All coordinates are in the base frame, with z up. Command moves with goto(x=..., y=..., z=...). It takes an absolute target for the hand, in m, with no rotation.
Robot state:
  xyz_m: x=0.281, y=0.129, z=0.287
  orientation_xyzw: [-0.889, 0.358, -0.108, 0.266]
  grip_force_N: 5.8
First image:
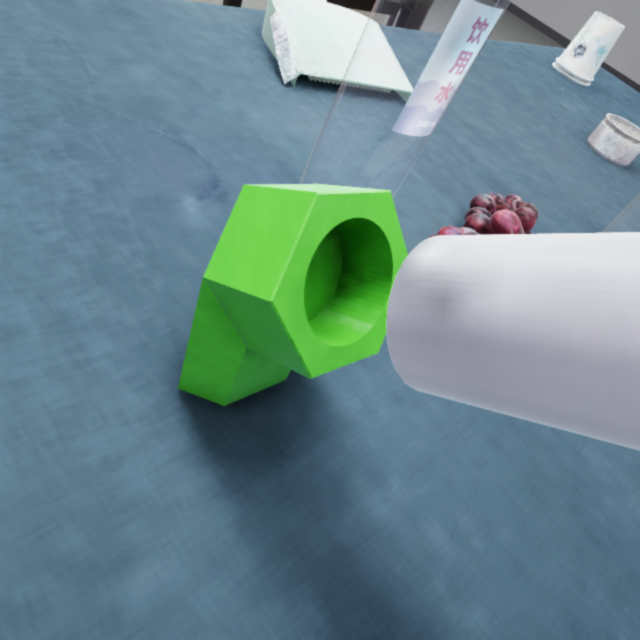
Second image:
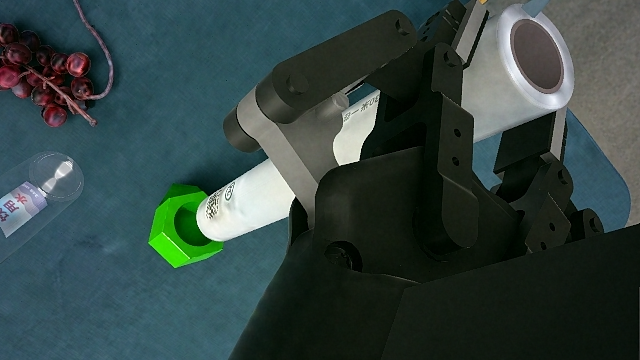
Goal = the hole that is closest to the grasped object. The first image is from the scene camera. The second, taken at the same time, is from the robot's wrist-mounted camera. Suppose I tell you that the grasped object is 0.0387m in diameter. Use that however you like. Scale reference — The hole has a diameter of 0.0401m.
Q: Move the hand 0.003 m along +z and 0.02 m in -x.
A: goto(x=0.261, y=0.129, z=0.290)
